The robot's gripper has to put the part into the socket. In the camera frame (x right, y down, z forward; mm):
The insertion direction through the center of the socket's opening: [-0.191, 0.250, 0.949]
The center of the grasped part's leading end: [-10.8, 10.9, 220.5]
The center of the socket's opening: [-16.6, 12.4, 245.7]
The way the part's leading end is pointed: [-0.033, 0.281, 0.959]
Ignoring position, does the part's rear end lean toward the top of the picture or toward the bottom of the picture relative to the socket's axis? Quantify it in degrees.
up, 1.5 degrees
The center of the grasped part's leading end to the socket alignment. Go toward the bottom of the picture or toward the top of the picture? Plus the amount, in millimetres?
up, 5 mm
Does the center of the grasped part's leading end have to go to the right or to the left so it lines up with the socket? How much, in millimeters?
left, 1 mm
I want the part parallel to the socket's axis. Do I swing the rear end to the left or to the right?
right
